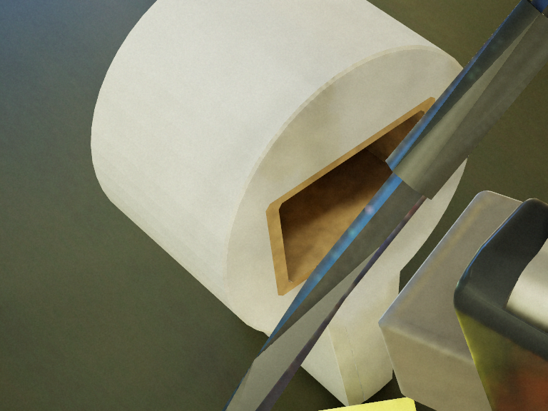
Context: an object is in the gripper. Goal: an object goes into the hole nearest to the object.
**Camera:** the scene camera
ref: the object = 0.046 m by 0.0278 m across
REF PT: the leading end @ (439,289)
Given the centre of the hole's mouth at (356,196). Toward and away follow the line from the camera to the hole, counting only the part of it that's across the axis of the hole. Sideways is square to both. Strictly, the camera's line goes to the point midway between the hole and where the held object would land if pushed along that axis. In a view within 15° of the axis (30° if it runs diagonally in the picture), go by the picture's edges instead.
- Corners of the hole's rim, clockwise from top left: (278,205), (424,107), (426,188), (289,285)
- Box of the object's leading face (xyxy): [373, 185, 497, 394]
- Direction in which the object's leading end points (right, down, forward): [-0.77, -0.29, 0.57]

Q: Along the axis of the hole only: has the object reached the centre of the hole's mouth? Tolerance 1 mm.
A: No
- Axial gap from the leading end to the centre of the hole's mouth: 32.3 mm
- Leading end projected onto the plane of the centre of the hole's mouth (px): (348,218)
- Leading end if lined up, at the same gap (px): (447,267)

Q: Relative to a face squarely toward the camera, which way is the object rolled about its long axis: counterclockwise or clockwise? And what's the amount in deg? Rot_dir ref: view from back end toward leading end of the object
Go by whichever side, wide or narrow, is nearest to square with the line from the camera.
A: Clockwise, 31.7°

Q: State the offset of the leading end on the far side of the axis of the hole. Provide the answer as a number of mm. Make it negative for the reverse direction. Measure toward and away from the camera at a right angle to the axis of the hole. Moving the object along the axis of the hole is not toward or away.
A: 3.5

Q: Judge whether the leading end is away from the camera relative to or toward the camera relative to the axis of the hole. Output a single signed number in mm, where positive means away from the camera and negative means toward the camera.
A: 3.5

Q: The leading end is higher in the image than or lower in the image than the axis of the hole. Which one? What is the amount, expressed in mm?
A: Lower, 5.4 mm

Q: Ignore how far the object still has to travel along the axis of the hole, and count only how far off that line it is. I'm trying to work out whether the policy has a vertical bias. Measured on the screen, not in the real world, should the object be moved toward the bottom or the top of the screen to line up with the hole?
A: Top

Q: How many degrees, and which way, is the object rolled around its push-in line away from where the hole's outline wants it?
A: 5.9° counterclockwise.

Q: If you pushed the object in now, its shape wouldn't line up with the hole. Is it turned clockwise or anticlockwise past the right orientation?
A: It's turned anticlockwise past it.
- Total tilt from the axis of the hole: 15.0°
